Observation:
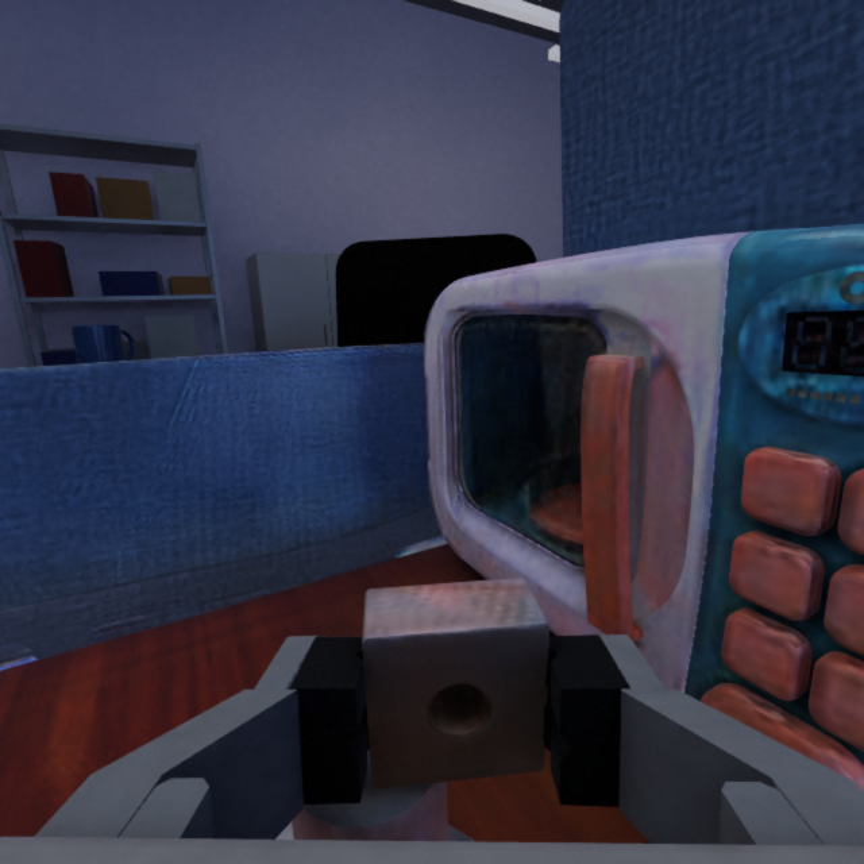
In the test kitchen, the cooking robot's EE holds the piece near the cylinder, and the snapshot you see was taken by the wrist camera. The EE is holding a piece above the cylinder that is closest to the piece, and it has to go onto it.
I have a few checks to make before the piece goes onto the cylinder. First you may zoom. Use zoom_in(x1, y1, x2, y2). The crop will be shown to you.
zoom_in(280, 344, 800, 864)
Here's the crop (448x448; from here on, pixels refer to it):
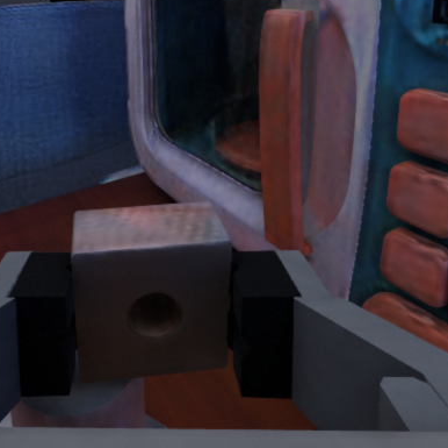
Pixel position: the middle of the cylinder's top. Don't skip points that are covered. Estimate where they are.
(75,347)
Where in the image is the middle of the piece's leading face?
(150,345)
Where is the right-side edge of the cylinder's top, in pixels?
(143,340)
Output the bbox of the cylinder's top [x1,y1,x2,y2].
[5, 296, 142, 416]
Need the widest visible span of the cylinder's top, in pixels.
143
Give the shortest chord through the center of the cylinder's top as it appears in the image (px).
115
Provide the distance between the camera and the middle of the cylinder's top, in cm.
10.8 cm
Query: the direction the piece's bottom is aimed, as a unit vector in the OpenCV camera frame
[0.03, 0.97, 0.24]
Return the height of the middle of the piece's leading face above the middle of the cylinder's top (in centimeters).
0.07
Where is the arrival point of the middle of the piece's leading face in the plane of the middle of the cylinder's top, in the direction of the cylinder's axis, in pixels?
(150,348)
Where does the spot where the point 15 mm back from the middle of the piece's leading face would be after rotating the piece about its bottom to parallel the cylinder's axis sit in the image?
(148,285)
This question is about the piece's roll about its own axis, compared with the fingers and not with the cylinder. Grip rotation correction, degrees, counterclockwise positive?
-7°
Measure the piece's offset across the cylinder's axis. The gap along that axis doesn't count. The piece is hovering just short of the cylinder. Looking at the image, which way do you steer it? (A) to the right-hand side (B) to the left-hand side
B
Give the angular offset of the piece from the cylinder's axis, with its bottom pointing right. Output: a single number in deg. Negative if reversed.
0
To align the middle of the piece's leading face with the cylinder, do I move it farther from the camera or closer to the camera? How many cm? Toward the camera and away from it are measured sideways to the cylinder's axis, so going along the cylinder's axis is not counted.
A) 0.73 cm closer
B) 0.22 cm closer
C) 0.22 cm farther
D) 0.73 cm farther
C
